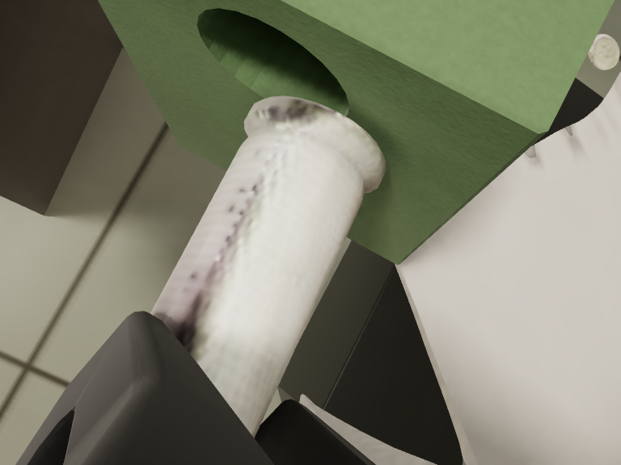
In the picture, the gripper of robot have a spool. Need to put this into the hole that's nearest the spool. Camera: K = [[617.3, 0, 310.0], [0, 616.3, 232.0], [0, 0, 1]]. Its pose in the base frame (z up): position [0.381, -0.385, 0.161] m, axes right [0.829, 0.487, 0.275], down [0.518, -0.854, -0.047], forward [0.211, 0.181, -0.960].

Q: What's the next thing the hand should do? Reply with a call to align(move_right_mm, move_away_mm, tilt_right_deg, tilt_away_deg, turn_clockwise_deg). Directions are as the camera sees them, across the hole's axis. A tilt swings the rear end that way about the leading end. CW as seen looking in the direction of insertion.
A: align(-10.5, -6.3, -4, 6, 0)
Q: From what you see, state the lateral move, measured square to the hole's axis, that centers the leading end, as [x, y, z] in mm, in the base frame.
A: [-11.0, 0.0, 5.3]
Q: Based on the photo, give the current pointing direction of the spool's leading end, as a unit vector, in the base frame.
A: [-0.06, 0.99, -0.11]
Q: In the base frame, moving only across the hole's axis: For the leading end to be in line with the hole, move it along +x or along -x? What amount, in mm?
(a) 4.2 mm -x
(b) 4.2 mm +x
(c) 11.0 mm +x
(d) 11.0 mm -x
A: d
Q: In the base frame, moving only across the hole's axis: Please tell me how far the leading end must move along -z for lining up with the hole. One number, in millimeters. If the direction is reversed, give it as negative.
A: -5.3
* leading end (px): x=319, y=138
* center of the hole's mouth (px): x=272, y=70
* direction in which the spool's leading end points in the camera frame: [0.40, -0.87, 0.28]
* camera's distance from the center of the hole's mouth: 8.6 cm
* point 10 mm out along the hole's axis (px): x=235, y=131
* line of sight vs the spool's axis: 66°
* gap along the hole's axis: 2.5 mm
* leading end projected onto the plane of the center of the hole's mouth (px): x=328, y=123
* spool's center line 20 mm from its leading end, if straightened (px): x=250, y=255
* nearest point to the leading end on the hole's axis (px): x=263, y=85
